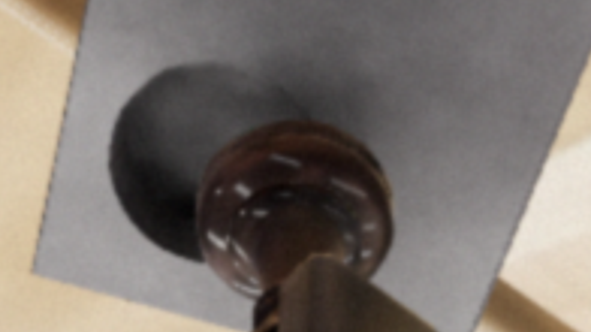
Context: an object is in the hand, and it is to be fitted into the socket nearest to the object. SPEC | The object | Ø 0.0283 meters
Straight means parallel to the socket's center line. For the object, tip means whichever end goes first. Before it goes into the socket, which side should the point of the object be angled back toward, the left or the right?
It should be angled back toward the right.
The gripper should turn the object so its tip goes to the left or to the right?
So the tip goes to the right.
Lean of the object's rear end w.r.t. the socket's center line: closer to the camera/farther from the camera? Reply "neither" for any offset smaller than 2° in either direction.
farther
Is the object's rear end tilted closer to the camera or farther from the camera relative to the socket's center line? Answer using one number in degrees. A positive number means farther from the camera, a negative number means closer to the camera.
+9
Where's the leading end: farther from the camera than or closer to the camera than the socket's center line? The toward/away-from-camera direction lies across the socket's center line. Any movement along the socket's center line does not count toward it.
closer
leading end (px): (294,201)
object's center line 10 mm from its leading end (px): (295,241)
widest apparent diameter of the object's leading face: 195 px
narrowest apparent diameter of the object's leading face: 164 px
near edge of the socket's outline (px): (235,62)
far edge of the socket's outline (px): (198,264)
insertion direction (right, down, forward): [0.03, -0.51, 0.86]
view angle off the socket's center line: 23°
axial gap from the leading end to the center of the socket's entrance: 13 mm
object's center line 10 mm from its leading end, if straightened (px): (290,230)
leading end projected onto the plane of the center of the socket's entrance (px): (298,167)
